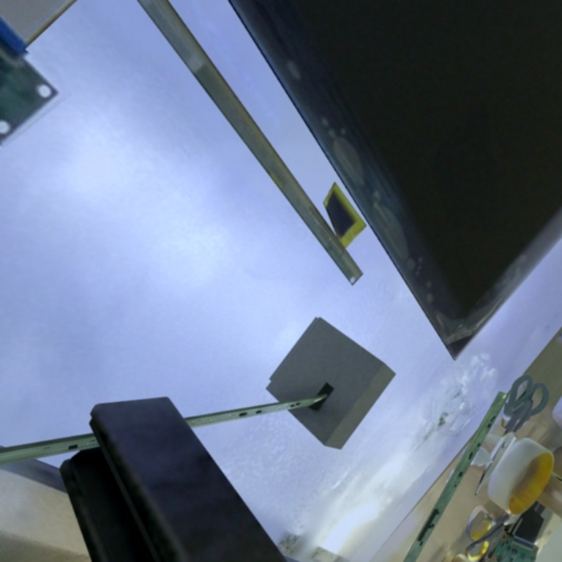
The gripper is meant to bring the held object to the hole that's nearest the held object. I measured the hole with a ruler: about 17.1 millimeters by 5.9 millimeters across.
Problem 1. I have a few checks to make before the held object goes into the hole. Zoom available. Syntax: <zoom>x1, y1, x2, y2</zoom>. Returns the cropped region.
<zoom>260, 350, 360, 450</zoom>
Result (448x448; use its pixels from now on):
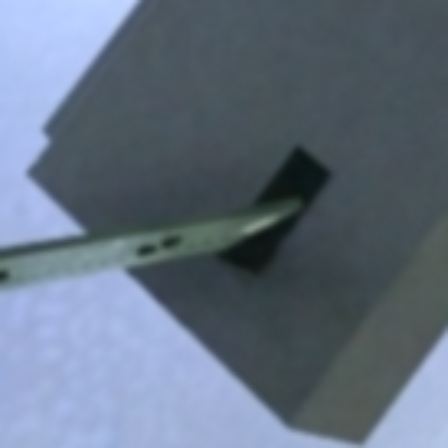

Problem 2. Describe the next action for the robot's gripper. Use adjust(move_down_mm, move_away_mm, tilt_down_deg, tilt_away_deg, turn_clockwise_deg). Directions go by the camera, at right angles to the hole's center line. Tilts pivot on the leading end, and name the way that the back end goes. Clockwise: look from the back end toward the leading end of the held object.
adjust(-1.4, 0.8, -17, -2, -30)
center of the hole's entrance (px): (272, 215)
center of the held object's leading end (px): (261, 223)
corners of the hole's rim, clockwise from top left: (297, 143), (332, 173), (247, 289), (213, 257)
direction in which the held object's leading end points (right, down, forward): [0.59, 0.13, 0.80]
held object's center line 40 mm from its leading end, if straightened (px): (110, 154)
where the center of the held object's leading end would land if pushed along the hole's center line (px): (273, 229)
